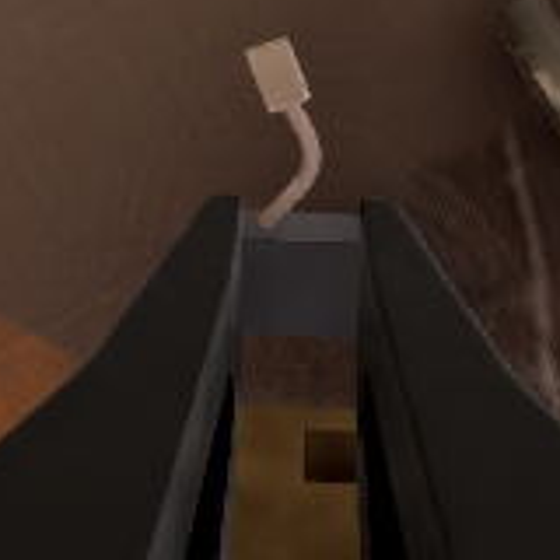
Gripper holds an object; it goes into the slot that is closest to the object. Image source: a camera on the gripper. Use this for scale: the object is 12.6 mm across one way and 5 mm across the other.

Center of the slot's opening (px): (375, 457)
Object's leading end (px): (299, 322)
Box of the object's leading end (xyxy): [230, 302, 367, 342]
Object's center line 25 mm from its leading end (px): (297, 73)
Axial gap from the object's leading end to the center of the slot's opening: 24.1 mm
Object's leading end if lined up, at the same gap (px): (381, 266)
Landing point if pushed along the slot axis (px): (298, 521)
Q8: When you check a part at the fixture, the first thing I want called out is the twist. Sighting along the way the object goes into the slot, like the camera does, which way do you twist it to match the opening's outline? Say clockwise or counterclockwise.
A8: counterclockwise
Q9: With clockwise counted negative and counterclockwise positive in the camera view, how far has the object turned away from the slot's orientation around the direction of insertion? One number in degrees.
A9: -5°
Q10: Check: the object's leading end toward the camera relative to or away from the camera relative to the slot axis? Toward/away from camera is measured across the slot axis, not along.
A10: Toward
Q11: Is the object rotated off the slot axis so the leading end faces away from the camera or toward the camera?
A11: Toward
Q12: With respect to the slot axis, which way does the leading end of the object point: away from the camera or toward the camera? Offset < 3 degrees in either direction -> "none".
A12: Toward
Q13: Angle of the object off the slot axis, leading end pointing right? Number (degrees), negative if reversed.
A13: 1
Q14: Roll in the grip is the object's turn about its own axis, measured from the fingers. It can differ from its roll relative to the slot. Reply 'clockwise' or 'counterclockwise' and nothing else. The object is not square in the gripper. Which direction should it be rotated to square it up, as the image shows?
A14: counterclockwise
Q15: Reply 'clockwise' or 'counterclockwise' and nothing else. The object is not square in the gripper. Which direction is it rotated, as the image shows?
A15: clockwise
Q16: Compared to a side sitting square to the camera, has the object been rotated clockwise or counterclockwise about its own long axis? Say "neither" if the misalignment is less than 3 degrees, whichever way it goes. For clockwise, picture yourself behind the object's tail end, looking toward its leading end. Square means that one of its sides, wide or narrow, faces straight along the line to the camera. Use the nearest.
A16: Clockwise
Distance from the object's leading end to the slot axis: 11.9 mm
